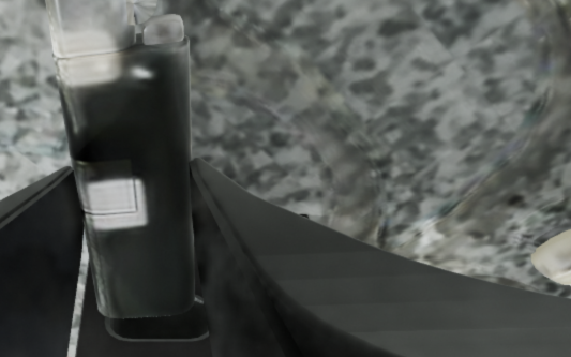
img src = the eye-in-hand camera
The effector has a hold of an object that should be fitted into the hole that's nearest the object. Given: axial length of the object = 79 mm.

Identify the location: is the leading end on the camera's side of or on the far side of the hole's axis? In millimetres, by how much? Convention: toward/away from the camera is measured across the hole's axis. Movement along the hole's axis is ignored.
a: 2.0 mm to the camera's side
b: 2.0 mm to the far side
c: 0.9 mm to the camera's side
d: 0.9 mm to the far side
b
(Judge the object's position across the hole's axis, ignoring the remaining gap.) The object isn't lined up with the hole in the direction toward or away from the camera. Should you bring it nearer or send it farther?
Nearer
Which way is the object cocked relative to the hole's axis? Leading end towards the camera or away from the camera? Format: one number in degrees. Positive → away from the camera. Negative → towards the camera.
-2
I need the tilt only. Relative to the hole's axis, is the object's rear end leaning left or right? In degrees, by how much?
left, 5°
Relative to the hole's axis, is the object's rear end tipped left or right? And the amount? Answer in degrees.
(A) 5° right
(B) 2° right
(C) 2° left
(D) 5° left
D
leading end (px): (146, 300)
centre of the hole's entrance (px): (160, 315)
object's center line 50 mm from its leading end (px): (127, 124)
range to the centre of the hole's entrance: 13.3 cm
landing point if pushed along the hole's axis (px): (146, 308)
